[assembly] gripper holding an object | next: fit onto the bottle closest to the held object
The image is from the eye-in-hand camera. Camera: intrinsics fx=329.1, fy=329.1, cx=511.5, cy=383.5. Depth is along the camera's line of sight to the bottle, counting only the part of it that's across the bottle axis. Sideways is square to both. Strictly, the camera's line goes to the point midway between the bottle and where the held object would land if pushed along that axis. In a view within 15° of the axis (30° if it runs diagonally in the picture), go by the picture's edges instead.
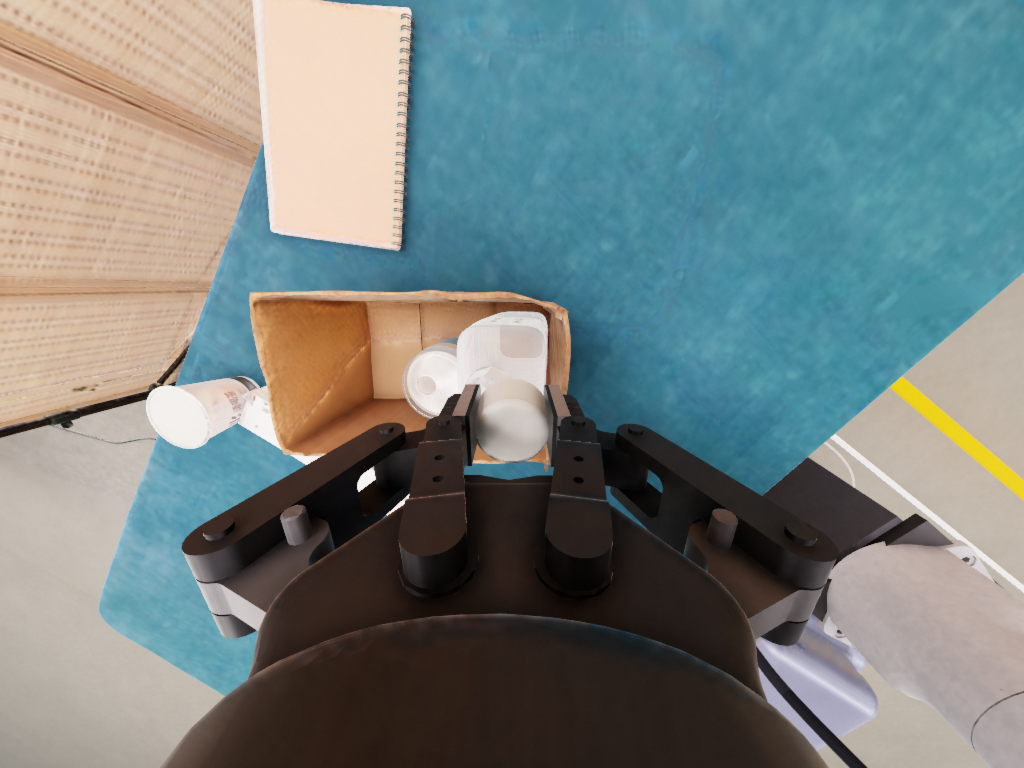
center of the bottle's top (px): (486, 400)
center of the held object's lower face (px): (512, 409)
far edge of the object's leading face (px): (499, 435)
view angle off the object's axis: 30 deg
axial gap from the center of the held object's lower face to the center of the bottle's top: 4.2 mm
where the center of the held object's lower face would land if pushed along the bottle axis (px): (513, 406)

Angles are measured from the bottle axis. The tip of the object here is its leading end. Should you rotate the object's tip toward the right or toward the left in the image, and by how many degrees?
Toward the right, 9°

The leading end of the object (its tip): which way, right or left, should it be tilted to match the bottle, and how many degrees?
Right, 9°

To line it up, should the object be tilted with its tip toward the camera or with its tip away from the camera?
Tilt it 6° with its tip away from the camera.

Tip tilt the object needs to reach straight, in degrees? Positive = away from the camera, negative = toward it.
+6°
